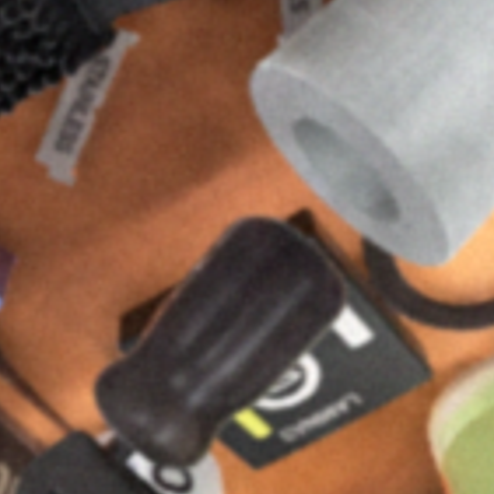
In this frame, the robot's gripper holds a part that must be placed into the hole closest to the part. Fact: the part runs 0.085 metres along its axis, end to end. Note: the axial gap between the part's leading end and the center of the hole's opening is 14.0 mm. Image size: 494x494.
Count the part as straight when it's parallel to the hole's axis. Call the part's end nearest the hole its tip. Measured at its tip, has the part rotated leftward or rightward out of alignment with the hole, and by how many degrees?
Leftward, 4.3°

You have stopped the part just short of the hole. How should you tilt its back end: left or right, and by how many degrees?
Left, 4.3°

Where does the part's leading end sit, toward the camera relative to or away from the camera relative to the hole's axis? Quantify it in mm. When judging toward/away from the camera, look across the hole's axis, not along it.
Away, 2.4 mm

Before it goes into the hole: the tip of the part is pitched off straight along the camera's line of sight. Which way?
Toward the lens

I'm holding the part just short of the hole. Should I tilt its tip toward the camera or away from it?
Away from the camera.

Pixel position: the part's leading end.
(306, 245)

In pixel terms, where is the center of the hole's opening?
(344, 171)

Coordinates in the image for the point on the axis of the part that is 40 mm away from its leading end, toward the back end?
(155, 411)

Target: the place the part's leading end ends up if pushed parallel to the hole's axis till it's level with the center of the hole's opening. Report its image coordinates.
(359, 192)
